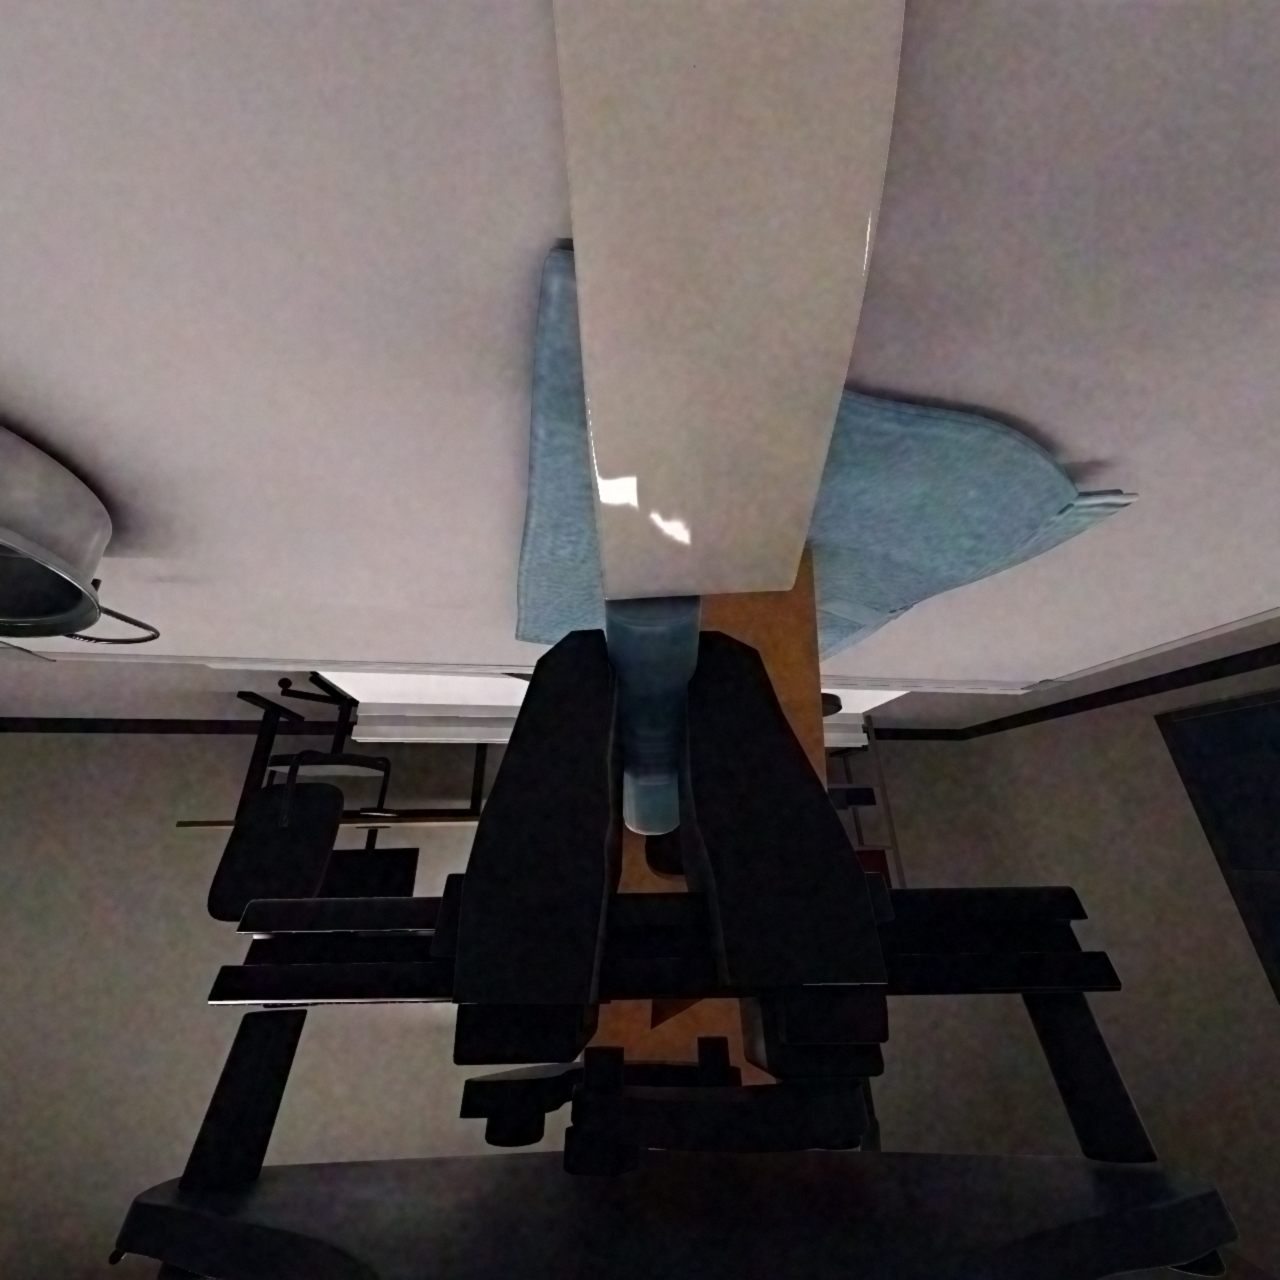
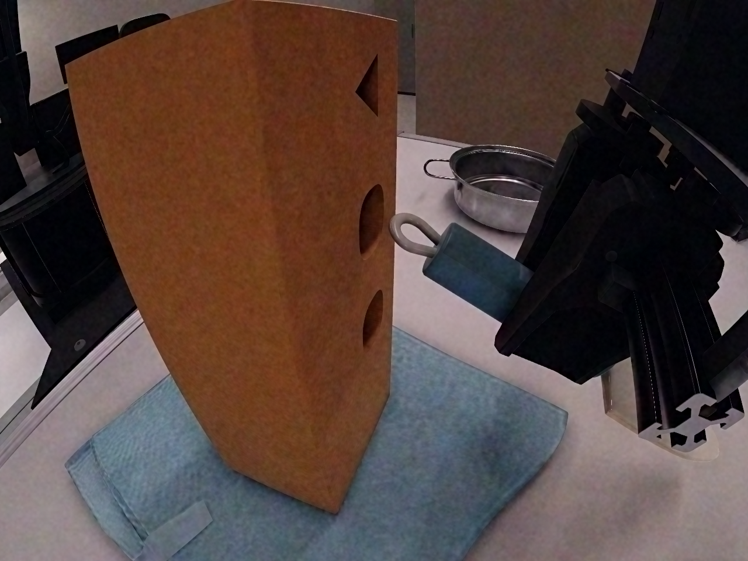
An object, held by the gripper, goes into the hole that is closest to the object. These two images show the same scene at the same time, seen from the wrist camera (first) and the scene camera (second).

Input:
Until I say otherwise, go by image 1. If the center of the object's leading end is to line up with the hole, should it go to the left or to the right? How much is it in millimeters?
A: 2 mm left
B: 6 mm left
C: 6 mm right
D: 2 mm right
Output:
C
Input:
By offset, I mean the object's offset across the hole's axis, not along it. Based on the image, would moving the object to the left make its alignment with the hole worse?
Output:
Yes
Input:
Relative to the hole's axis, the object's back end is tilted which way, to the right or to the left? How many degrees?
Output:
0°
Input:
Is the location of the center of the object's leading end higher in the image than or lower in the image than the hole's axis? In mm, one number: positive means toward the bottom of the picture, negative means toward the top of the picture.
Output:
-2
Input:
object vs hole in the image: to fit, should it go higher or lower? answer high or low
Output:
low
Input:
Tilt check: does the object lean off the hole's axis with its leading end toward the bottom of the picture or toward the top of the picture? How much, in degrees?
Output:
down, 26°
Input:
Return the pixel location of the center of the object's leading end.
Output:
(652, 832)
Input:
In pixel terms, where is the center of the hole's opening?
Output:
(678, 843)
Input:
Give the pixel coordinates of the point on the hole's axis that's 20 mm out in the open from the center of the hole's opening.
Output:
(683, 844)
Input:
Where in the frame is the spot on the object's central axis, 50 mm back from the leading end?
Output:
(652, 687)
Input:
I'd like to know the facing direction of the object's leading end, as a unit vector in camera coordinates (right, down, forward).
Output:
[0.02, 0.75, 0.66]
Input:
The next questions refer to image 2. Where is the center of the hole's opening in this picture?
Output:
(372, 221)
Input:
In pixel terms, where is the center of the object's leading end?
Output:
(390, 219)
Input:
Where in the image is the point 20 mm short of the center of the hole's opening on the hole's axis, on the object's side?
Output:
(461, 236)
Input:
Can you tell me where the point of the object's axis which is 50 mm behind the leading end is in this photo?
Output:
(553, 322)
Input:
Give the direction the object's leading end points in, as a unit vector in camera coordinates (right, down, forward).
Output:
[-0.86, -0.51, -0.04]
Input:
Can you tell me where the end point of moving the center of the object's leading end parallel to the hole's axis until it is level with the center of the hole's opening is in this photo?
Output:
(381, 217)
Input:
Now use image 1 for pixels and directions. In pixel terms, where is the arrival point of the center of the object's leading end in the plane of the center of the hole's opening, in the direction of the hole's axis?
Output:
(652, 832)
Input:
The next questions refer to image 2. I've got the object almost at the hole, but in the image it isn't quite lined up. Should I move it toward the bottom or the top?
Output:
bottom
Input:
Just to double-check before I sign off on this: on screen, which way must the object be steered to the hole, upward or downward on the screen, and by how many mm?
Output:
Downward, 1 mm
